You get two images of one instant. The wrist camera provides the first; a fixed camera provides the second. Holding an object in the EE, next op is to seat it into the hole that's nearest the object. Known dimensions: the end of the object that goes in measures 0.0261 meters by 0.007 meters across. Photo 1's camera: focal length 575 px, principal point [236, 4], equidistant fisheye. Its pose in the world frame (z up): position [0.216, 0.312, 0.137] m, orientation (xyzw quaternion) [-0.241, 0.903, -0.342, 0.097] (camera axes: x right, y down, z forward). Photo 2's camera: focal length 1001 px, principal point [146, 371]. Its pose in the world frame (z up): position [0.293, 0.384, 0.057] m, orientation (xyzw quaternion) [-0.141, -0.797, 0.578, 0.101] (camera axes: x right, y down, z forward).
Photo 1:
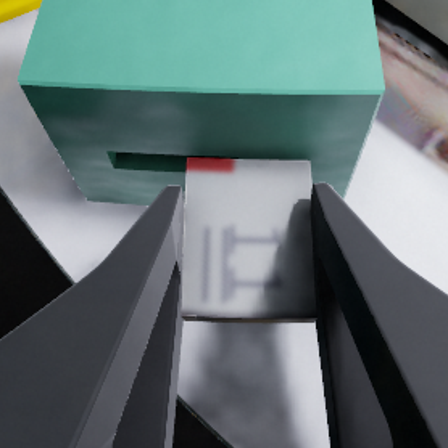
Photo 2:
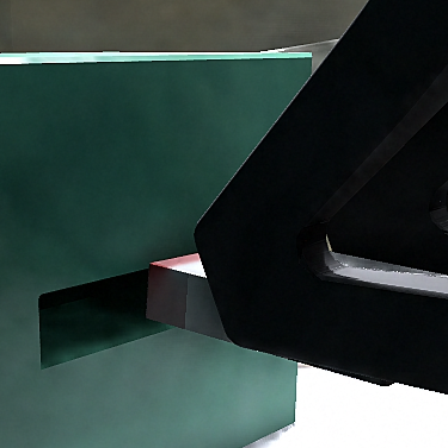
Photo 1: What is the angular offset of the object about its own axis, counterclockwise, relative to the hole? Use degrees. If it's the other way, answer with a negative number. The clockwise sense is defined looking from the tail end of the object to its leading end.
-1
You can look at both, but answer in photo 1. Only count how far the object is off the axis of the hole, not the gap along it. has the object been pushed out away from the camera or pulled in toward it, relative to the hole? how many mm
pulled in toward the camera, 3 mm
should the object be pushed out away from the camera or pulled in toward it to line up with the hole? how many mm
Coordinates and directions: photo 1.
pushed out away from the camera, 3 mm
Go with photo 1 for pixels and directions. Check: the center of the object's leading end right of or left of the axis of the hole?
right
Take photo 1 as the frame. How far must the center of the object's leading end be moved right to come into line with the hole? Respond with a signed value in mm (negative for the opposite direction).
-16
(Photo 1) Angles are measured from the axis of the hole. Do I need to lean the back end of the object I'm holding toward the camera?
Yes.
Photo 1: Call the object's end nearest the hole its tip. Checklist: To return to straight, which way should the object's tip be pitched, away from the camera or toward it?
The tip should be pitched 3° away from the camera.
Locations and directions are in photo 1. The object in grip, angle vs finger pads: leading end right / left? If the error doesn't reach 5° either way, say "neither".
neither
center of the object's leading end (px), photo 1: [248, 164]
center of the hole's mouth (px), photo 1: [173, 163]
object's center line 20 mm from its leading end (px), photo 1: [246, 257]
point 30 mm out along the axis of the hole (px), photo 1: [160, 300]
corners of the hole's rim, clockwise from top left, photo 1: [106, 151], [238, 156], [239, 174], [113, 168]
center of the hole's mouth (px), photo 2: [125, 309]
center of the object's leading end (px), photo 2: [210, 275]
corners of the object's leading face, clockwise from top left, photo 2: [147, 262], [268, 237], [263, 286], [144, 317]
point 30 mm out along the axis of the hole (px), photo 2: [341, 357]
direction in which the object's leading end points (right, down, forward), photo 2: [-0.75, -0.26, 0.61]
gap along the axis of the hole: 0 mm
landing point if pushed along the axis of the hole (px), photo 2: [207, 274]
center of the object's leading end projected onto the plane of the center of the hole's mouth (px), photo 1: [248, 162]
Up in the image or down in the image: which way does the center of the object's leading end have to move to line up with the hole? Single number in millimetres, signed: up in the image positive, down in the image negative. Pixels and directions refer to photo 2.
-6
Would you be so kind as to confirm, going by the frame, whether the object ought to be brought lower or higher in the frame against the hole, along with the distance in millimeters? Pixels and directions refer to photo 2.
Lower, 6 mm
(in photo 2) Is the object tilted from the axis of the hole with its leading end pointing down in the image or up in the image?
up
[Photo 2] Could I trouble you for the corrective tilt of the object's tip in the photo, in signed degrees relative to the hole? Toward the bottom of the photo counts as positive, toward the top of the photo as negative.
+3°
